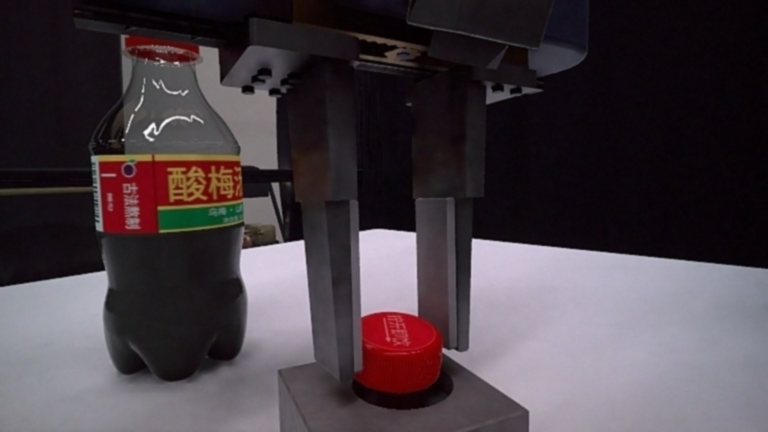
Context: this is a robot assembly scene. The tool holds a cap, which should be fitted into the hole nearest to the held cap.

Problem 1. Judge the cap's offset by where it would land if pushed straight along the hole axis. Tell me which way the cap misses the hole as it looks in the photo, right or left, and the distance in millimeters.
Left, 3 millimeters
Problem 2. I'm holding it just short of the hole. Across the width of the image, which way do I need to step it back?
To the right.
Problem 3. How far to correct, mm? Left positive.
-3 mm
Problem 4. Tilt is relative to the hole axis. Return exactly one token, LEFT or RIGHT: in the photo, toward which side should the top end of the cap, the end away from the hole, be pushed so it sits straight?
LEFT
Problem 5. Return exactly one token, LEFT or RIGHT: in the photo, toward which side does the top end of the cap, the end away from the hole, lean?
RIGHT
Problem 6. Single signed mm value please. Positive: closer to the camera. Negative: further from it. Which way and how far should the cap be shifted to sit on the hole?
3
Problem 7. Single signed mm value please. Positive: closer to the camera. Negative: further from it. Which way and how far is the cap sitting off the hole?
-3
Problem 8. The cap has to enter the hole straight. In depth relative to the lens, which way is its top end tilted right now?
Toward the lens
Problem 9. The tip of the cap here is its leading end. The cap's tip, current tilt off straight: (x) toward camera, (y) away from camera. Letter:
y
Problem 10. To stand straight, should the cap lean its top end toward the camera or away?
away
